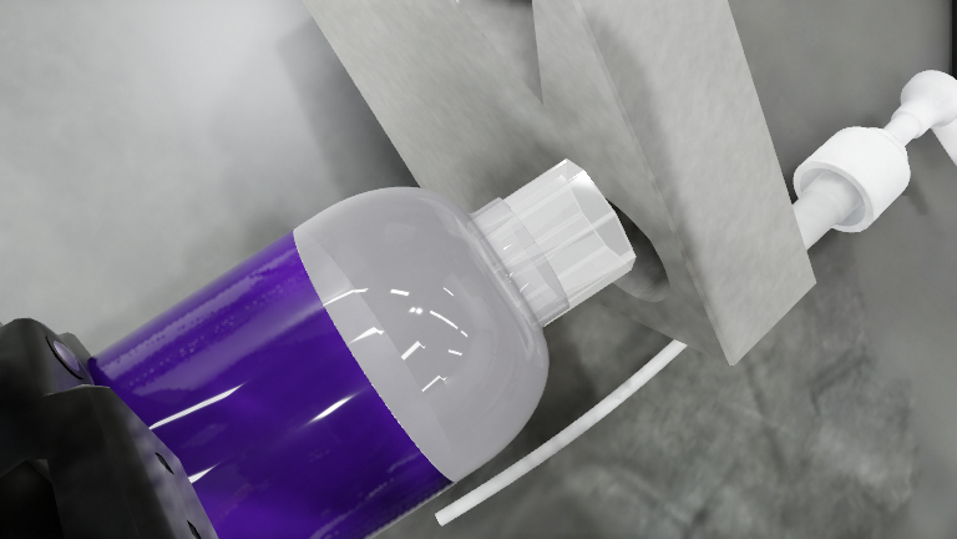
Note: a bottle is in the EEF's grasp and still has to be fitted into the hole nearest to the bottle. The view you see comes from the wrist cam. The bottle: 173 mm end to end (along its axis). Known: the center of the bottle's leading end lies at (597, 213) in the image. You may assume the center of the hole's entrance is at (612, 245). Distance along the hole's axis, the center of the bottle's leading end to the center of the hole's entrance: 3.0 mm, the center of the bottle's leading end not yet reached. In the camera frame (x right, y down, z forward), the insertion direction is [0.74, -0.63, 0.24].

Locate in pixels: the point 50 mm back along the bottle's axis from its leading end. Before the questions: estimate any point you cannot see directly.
(335, 381)
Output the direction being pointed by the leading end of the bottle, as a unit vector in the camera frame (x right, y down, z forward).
[0.84, -0.54, 0.04]
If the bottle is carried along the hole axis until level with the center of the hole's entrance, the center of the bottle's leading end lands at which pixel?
(610, 201)
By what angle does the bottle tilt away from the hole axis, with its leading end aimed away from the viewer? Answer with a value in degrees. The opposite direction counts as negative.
-11.0
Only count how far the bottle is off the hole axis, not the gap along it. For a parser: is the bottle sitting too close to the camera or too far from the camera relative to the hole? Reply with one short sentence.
It is too close to the camera.
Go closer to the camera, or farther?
Farther.
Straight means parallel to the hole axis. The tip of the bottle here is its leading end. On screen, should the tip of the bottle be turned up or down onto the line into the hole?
up
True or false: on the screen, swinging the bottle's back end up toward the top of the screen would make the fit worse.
True
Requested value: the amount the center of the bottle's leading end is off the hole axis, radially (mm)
12.8 mm
